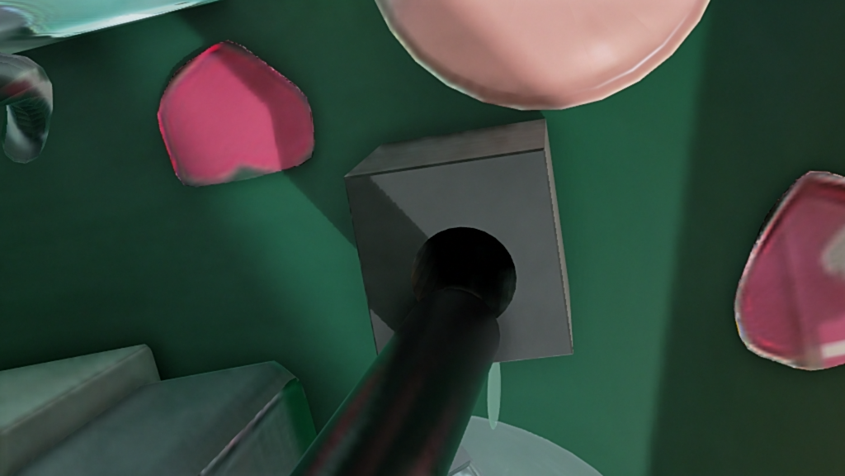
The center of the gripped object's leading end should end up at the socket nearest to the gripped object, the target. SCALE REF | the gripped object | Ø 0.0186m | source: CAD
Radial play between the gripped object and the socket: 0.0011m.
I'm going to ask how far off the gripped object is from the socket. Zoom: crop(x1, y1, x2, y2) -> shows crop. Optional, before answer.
crop(220, 46, 650, 476)
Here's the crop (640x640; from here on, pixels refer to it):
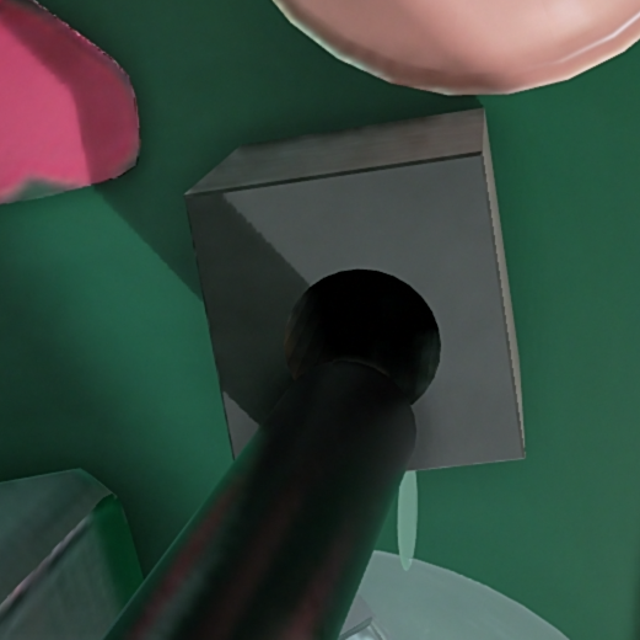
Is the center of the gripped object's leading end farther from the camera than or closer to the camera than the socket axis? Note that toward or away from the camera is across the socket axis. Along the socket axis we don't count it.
Farther
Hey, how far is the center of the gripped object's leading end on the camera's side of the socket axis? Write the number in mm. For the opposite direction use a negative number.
-10.7
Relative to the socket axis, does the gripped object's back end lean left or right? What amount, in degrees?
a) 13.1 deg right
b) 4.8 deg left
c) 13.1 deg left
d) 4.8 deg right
b
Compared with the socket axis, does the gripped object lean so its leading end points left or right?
Right
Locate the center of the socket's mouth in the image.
(361, 345)
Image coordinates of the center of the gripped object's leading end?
(347, 426)
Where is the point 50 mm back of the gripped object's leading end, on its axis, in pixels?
(256, 587)
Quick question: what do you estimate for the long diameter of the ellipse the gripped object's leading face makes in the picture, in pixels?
140 px
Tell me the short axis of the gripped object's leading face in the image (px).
130 px
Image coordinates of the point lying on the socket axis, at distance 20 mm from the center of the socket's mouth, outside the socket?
(347, 393)
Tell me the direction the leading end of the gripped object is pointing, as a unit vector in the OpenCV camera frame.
[0.21, -0.22, 0.95]
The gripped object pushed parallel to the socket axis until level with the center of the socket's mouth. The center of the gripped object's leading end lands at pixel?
(348, 422)
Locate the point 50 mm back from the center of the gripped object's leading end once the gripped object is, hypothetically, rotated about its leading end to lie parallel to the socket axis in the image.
(298, 596)
